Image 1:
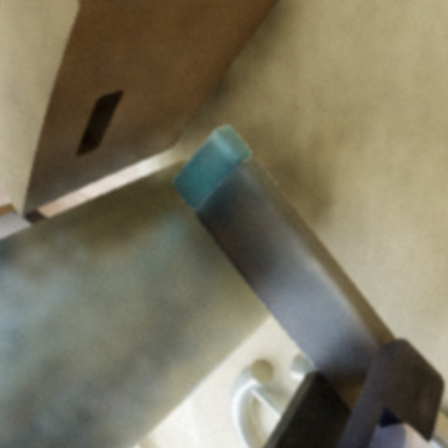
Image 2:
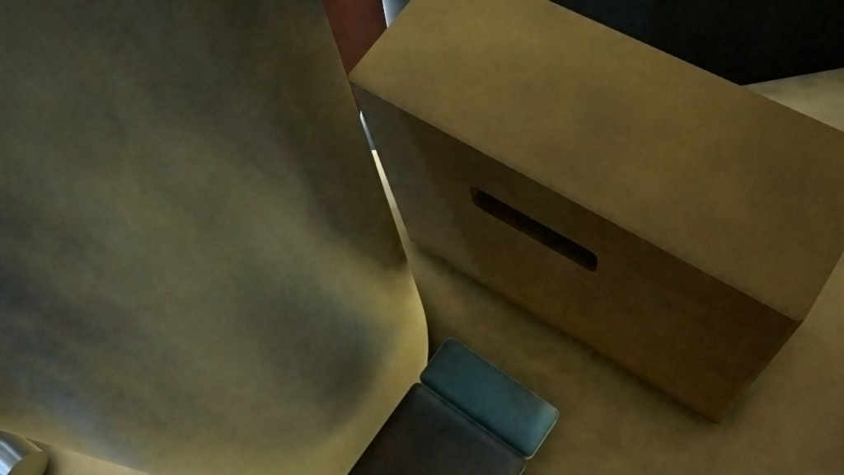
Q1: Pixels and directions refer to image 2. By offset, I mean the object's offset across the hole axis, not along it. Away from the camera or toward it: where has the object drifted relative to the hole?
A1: Away from it

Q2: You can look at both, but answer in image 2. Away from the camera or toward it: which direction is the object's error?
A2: Away from the camera.

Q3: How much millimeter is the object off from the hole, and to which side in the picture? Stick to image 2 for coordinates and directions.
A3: 11.2 mm to the right
